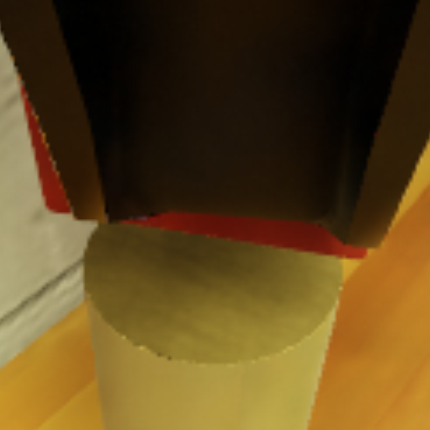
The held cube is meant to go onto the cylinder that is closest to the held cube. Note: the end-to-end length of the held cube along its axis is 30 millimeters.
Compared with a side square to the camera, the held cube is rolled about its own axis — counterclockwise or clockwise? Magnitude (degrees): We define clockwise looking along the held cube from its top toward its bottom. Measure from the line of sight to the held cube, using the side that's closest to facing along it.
11° clockwise
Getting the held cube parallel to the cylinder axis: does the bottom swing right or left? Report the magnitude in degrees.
2° left
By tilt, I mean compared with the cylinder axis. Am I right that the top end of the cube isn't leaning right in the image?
Yes
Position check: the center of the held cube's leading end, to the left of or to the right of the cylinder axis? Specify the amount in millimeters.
1 mm right
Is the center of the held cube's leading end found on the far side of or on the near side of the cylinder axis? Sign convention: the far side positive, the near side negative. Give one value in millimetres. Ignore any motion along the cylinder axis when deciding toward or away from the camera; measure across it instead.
3
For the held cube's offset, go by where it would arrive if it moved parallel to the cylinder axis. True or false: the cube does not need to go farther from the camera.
True
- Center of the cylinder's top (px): [213, 259]
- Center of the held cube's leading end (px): [232, 140]
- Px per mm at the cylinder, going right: 9.0
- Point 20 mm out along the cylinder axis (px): [218, 107]
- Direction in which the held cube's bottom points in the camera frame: [0.10, 0.69, 0.71]
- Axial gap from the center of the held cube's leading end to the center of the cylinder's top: 14 mm
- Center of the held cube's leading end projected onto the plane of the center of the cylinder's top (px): [227, 240]
